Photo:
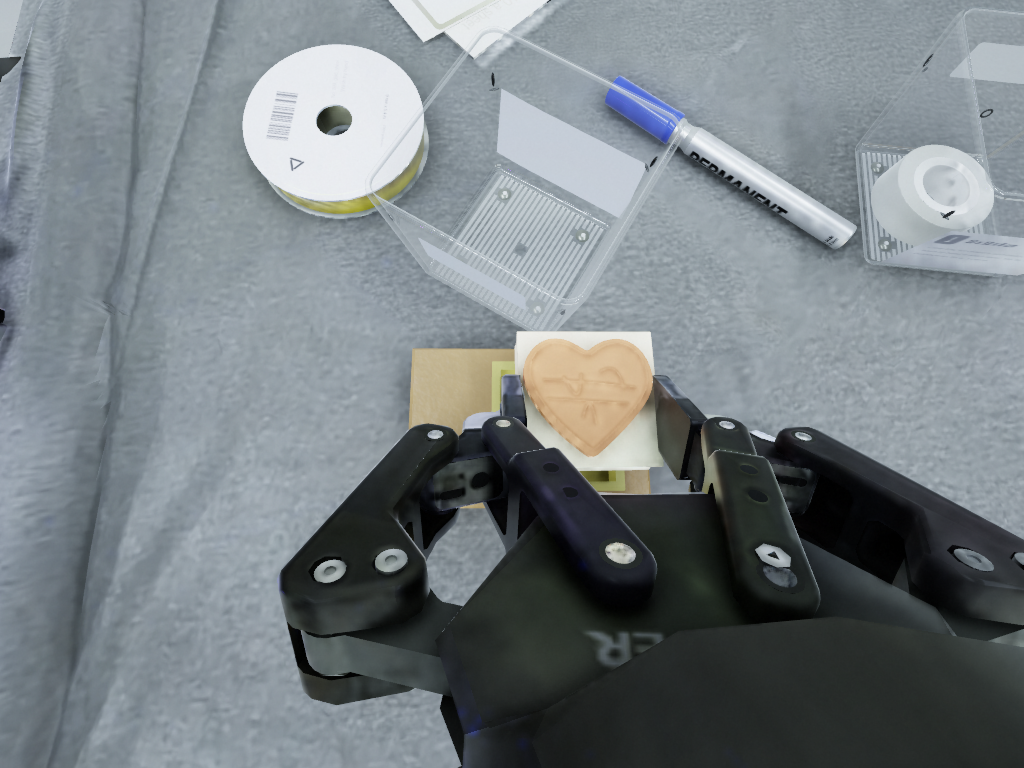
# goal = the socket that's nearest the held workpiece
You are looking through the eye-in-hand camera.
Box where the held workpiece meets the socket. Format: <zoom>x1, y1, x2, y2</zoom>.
<zoom>430, 300, 700, 570</zoom>
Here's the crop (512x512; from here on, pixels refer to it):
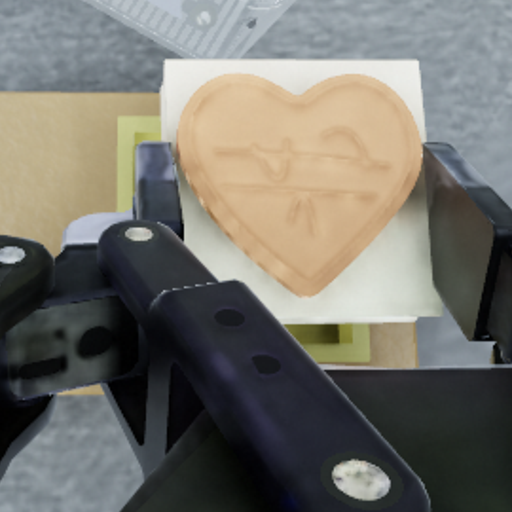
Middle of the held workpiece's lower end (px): (282, 202)
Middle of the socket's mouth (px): (240, 235)
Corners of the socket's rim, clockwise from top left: (133, 132), (341, 132), (352, 344), (132, 344)
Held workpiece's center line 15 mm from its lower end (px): (297, 186)
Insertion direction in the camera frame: [-0.03, 0.22, 0.98]
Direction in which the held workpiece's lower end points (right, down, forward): [-0.04, 0.26, 0.97]

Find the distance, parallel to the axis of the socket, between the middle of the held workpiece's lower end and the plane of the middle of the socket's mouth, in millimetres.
Unclear when looking along the axis: roughly 17 to 39 mm. A look from the side would help.
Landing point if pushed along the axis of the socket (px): (263, 221)

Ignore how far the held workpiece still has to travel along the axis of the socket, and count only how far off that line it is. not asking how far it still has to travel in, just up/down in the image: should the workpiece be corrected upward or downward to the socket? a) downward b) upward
a

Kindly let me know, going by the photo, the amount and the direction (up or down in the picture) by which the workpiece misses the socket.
Up, 3.5 mm

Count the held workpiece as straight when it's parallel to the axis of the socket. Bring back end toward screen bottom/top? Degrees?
Toward screen bottom, 2°

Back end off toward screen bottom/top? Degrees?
Toward screen top, 2°

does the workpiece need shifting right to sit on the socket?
no

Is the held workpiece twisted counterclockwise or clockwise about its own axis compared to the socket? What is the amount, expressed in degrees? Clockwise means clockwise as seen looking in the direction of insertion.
1° counterclockwise

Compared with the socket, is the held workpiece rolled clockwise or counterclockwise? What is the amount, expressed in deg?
1° counterclockwise
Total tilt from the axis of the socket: 2°
